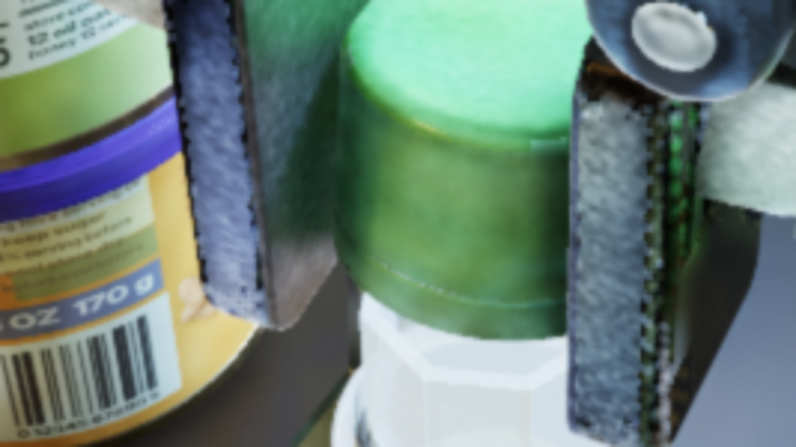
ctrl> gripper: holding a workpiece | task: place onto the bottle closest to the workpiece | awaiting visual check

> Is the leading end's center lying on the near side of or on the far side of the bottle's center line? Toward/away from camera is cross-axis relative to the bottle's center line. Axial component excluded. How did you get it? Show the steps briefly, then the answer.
Leading end at (500, 230), bottle at (493, 288)
Gap along the axis ≈ 3.1 mm
Pushed straight on, it lands at (500, 258)
Its miss has a component of 30.4 px to the far side
Scale that way ≈ 9.68 px/mm
Offset = 30.4 / 9.68 = 3.1 mm
Final answer: far side
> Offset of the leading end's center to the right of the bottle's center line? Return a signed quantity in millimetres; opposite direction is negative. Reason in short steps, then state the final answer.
Leading end at (500, 230), bottle at (493, 288)
Gap along the axis ≈ 3.1 mm
Pushed straight on, it lands at (500, 258)
Its miss has a component of 7.7 px right
Scale that way ≈ 13.15 px/mm
Offset = 7.7 / 13.15 = 0.6 mm
Final answer: +0.6
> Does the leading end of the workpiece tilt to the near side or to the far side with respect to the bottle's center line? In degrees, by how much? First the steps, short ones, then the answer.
Leading end at (500, 230)
10 mm back along its center line: (508, 124)
If it were straight, that would be at (500, 137)
The difference has a component of 13.2 px to the far side
At about 9.56 px/mm, that's 13.2 / 9.56 = 1.4 mm
Its top leans asin(1.4 / 10) = 8° that way, so its leading end points to the near side
Final answer: near side, 8°
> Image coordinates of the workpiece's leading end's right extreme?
(671, 237)
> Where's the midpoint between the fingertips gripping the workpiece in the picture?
(471, 297)
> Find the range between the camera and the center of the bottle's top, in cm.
18.8 cm
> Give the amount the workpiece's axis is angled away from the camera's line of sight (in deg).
51°
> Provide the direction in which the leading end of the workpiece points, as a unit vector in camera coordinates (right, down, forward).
[0.02, 0.78, 0.62]
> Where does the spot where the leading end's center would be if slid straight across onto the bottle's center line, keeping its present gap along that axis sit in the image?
(492, 261)
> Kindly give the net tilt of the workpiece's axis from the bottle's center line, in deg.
9°
